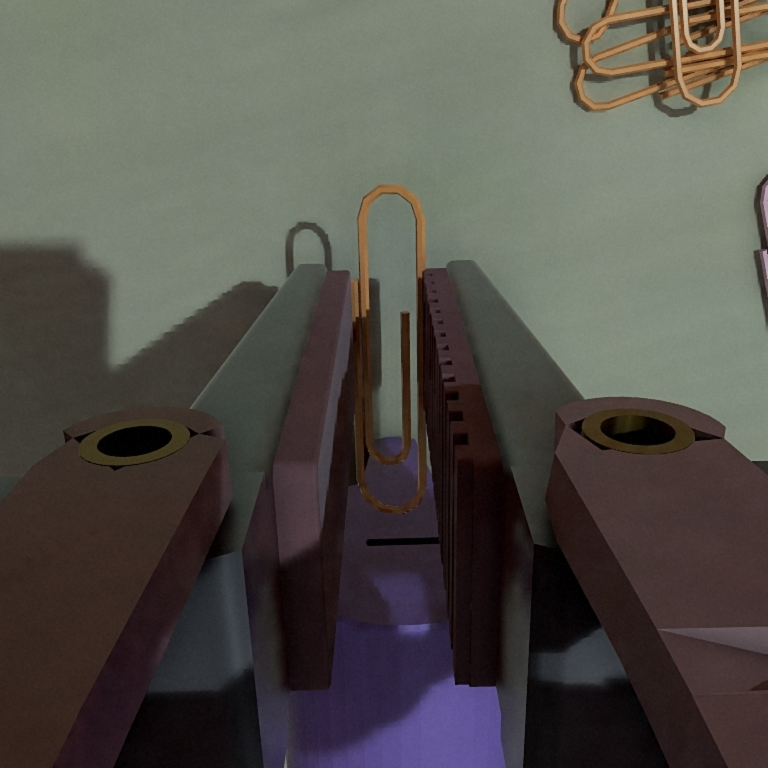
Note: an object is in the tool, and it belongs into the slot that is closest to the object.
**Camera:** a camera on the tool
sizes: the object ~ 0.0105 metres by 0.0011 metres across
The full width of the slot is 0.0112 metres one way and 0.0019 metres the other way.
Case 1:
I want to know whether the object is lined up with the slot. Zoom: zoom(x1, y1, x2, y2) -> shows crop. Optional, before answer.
zoom(230, 220, 620, 610)
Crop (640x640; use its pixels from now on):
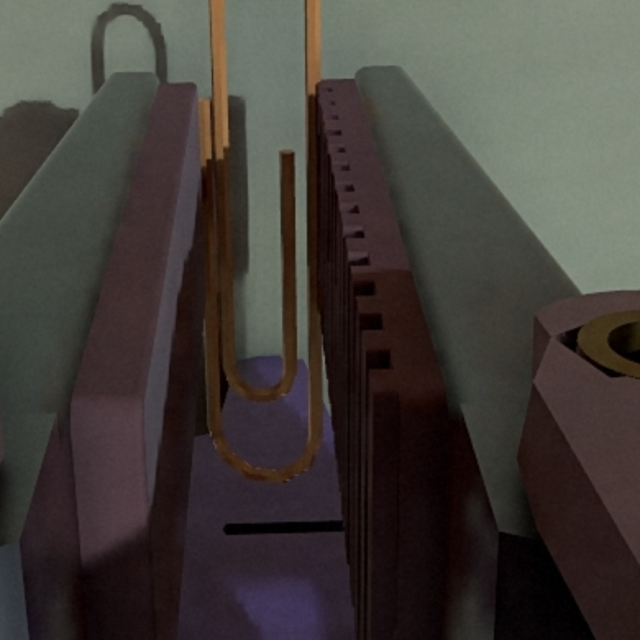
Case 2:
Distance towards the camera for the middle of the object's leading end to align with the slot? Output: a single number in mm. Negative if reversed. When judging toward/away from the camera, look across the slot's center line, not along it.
0
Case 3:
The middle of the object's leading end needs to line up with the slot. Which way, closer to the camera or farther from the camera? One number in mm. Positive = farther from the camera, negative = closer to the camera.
0
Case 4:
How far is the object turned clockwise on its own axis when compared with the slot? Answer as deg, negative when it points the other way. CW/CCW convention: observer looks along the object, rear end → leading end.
16
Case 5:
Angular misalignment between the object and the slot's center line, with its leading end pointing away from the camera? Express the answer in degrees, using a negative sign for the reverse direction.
-1
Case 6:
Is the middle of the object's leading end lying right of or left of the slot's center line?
left
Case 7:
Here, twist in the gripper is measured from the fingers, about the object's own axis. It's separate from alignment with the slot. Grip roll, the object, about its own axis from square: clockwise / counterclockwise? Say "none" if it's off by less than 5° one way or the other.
clockwise
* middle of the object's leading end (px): [265, 481]
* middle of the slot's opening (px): [284, 527]
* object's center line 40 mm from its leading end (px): [255, 34]
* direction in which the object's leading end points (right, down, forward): [0.02, 0.93, 0.36]
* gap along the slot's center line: 5 mm
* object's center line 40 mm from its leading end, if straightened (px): [258, 35]
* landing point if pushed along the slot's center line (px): [266, 526]
